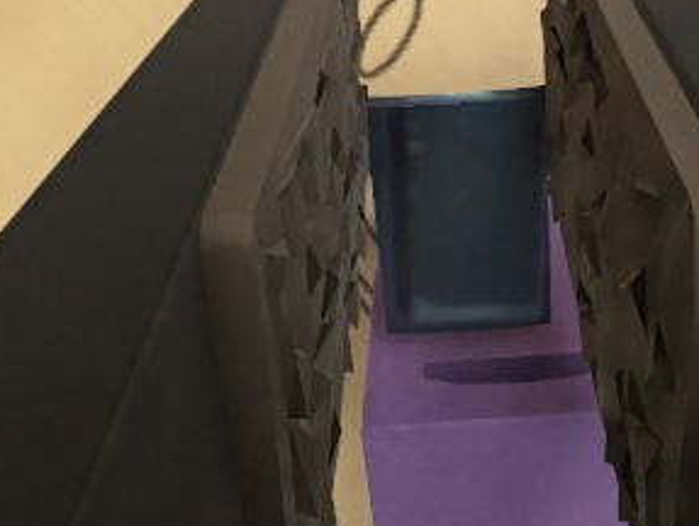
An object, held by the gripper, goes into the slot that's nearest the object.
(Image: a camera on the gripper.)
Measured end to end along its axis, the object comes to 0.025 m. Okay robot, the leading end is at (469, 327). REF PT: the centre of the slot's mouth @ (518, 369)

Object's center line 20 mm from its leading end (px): (457, 142)
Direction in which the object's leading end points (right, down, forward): [0.06, 0.92, 0.40]
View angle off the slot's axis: 48.8 deg
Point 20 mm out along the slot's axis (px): (509, 182)
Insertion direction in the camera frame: [0.06, 0.92, 0.39]
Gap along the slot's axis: 2.4 mm
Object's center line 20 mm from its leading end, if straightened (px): (455, 141)
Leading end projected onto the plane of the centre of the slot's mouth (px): (470, 347)
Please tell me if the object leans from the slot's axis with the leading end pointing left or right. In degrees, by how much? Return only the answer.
Left, 0.4 deg
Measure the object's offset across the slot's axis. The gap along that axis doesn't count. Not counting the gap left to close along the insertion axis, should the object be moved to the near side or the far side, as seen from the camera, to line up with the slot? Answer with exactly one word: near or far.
near
